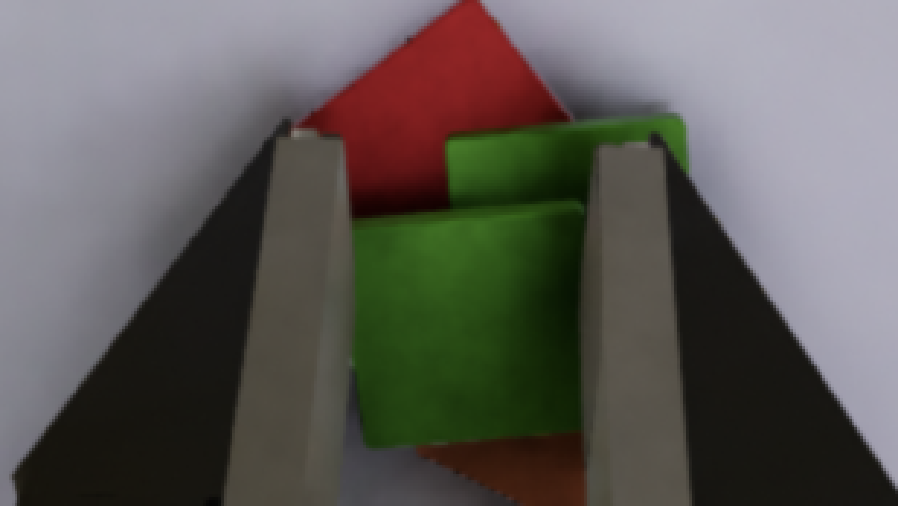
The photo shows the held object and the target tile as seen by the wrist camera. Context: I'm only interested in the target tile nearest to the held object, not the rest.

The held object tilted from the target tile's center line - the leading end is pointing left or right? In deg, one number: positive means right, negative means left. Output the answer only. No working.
2
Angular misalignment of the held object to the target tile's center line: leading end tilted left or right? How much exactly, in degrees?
2° right
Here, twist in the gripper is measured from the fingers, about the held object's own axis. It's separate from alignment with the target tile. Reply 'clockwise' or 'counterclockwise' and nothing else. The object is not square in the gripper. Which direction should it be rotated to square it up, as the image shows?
clockwise
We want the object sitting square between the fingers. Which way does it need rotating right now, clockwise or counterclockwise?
It needs rotating clockwise, by 7°.
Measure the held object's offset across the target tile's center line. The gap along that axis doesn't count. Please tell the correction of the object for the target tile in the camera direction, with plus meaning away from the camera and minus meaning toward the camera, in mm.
-6.1 mm
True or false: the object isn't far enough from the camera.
False
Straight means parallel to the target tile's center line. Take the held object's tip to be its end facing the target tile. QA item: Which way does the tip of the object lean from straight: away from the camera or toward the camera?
The tip leans 6° toward the camera.
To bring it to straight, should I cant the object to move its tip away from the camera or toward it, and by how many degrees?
Tip away from the camera, 6°
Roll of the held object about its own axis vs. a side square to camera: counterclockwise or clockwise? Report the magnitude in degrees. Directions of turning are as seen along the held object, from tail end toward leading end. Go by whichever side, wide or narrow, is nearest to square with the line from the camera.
9° counterclockwise
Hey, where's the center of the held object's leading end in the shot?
(471, 319)
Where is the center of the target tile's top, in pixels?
(573, 245)
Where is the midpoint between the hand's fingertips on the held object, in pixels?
(469, 233)
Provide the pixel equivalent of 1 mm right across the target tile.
9.3
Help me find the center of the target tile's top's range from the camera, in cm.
16.3 cm
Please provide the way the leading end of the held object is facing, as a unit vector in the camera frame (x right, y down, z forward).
[0.01, -0.27, 0.96]
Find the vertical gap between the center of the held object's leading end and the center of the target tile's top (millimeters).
2.6
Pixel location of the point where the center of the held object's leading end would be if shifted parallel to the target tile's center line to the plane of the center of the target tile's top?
(471, 309)
